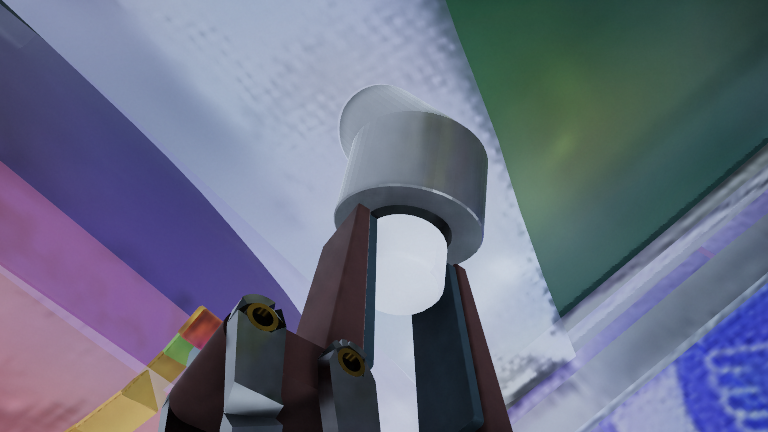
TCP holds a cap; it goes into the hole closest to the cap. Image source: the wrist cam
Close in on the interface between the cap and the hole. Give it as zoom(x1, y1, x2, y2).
zoom(290, 170, 500, 380)
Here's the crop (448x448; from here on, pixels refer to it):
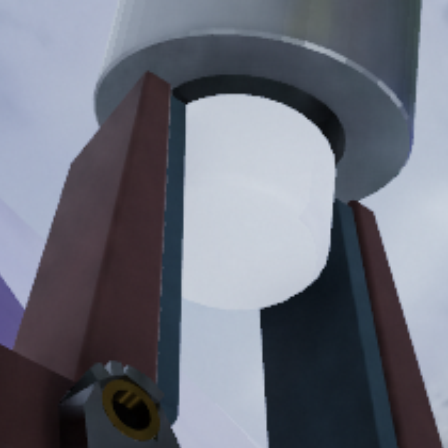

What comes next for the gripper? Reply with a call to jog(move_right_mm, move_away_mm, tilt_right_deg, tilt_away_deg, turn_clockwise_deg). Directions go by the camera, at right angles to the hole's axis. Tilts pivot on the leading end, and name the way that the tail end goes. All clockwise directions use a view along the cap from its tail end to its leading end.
jog(0.4, 3.0, 0, 15, 0)
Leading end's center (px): [242, 165]
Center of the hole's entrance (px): [249, 133]
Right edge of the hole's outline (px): [347, 149]
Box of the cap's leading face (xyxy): [151, 94, 334, 229]
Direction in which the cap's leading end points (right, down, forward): [0.14, -0.64, 0.75]
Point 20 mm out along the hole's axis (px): [231, 246]
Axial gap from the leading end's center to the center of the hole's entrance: 7.7 mm
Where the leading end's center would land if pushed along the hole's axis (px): [249, 123]
